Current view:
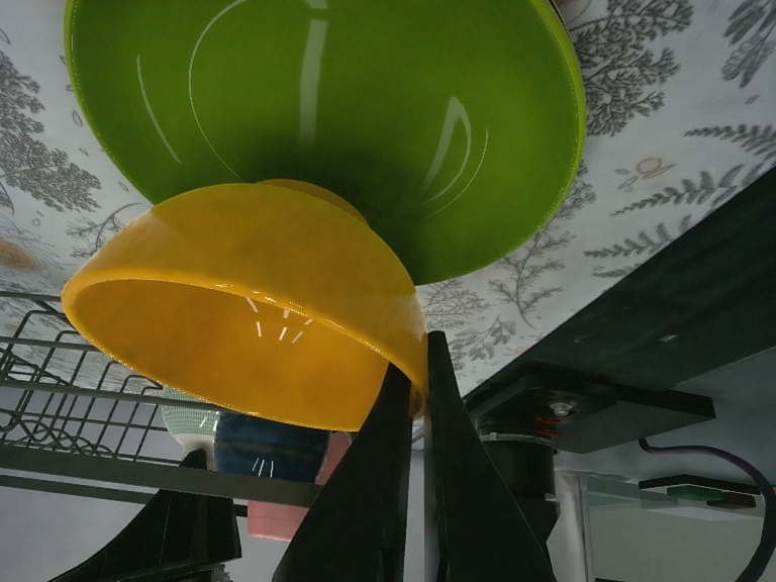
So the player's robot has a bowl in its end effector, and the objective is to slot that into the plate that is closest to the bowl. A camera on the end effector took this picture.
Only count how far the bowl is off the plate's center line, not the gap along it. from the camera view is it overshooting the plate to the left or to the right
to the left
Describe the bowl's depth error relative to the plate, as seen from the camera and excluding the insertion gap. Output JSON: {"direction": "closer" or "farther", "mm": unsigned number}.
{"direction": "farther", "mm": 33.4}
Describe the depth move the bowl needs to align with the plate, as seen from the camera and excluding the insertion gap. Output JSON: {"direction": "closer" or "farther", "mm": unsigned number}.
{"direction": "closer", "mm": 33.4}
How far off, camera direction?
33.4 mm too far from the camera.
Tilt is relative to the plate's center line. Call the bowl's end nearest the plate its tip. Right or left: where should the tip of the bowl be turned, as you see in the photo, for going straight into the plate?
left
